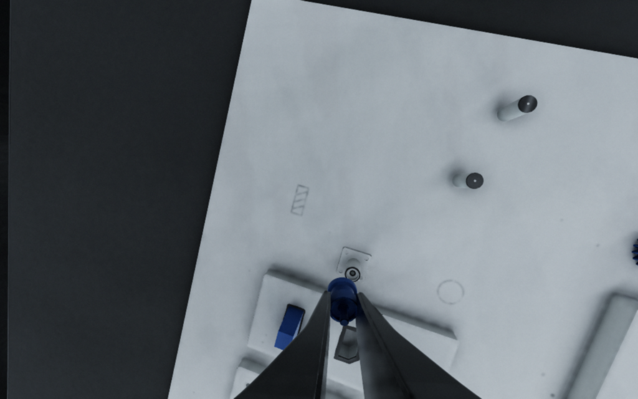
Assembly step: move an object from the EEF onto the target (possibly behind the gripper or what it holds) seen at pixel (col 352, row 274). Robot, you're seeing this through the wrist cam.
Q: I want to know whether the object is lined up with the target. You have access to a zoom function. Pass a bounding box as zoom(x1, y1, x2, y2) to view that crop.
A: zoom(290, 230, 390, 330)
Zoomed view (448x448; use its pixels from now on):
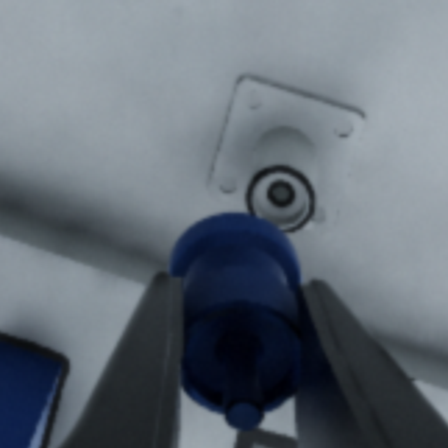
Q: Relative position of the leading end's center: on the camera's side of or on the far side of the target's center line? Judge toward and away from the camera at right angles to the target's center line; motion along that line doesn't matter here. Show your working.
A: Leading end at (233, 268), target at (280, 201)
Gap along the axis ≈ 14.4 mm
Pushed straight on, it lands at (243, 215)
Its miss has a component of 21.1 px away from the camera
Scale that way ≈ 8.0 px/mm
Offset = 21.1 / 8.0 = 2.6 mm
Final answer: far side
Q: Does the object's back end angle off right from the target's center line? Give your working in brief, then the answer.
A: Leading end at (233, 268)
20 mm back along its center line: (243, 401)
If it were straight, that would be at (216, 365)
The difference has a component of 31.9 px right
At about 11.11 px/mm, that's 31.9 / 11.11 = 2.9 mm
Its back end leans asin(2.9 / 20) = 8° that way, so its leading end points left
Final answer: yes
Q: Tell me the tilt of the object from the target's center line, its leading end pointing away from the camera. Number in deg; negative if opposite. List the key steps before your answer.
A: If it were straight, the object would be seen about 25° from end-on
It's seen about 35° from end-on
Its back end leans 35 - 25 = 10° away from the camera, so its leading end points towards the camera
Final answer: -10
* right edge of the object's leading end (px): (299, 275)
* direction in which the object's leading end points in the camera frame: [0.05, -0.26, 0.97]
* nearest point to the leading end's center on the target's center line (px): (275, 252)
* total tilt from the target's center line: 12 deg
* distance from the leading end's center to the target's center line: 4.9 mm
